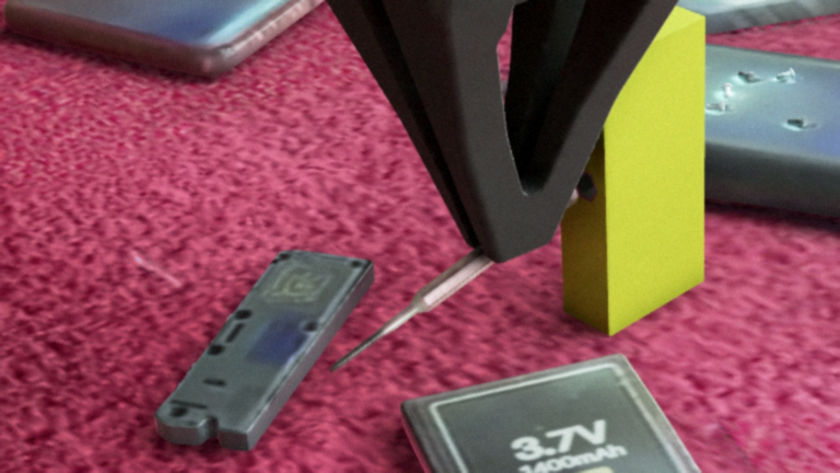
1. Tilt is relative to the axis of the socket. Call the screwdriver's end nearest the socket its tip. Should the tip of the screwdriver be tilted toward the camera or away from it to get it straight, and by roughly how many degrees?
Away from the camera, 12°

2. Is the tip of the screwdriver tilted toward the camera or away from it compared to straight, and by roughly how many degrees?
Toward the camera, 12°

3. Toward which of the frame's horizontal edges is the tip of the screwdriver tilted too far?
Toward the top edge
